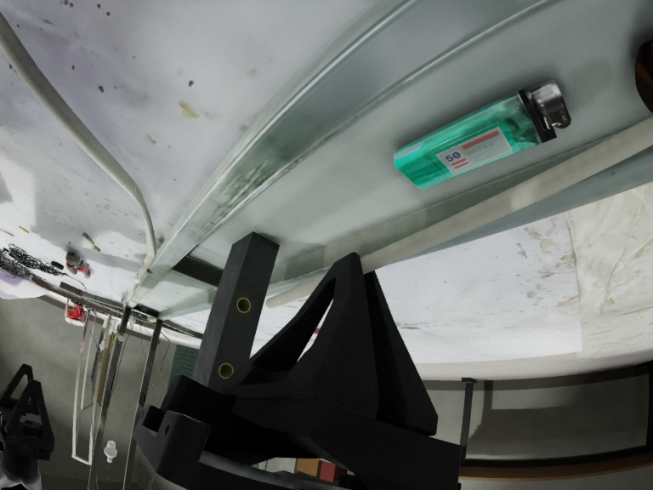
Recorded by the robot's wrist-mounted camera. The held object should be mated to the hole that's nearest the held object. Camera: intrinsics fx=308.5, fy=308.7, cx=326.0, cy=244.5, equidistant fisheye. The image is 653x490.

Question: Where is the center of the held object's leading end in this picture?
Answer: [269, 303]
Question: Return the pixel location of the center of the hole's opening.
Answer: [243, 305]
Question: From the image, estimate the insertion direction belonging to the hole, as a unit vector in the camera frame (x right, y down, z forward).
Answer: [-0.64, 0.24, 0.73]
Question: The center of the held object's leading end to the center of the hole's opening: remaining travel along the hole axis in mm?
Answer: 29.7 mm
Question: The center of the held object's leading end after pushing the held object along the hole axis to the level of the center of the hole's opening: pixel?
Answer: [250, 307]
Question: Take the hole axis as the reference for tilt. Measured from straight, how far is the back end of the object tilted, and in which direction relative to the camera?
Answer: 2°, toward the camera
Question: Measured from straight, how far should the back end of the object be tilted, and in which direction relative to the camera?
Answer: 2°, away from the camera
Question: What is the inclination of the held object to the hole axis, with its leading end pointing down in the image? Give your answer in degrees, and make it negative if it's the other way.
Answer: 6
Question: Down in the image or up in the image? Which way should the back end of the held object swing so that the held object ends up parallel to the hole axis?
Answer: Down
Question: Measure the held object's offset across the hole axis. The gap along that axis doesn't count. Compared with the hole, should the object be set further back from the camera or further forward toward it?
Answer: Further forward
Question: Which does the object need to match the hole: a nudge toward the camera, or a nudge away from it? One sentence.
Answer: It needs a nudge toward the camera.
